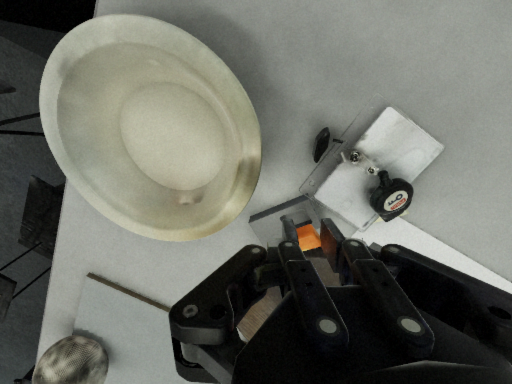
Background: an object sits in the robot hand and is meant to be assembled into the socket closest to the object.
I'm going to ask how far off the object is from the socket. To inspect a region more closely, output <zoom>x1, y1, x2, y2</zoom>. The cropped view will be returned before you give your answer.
<zoom>260, 170, 360, 270</zoom>
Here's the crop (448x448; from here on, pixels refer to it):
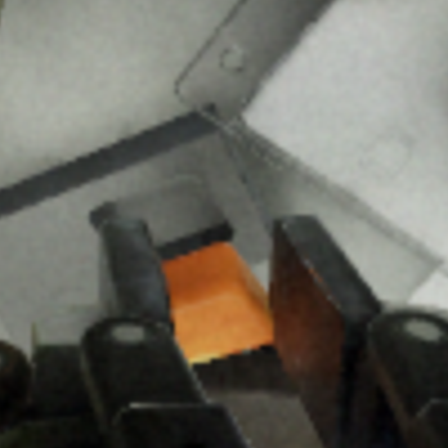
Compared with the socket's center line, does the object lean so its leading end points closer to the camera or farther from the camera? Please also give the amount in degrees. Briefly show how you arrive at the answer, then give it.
Leading end at (194, 283)
10 mm back along its center line: (199, 324)
If it were straight, that would be at (198, 319)
The difference has a component of 6.1 px farther from the camera
At about 4.79 px/mm, that's 6.1 / 4.79 = 1.3 mm
Its tail end leans asin(1.3 / 10) = 7° that way, so its leading end points closer to the camera
Answer: Closer, 7°
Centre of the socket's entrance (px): (161, 225)
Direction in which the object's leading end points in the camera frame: [0.08, -0.55, 0.83]
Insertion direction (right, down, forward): [0.12, -0.44, 0.89]
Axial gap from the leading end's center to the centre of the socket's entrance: 19.9 mm
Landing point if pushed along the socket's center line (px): (187, 221)
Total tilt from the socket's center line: 7°
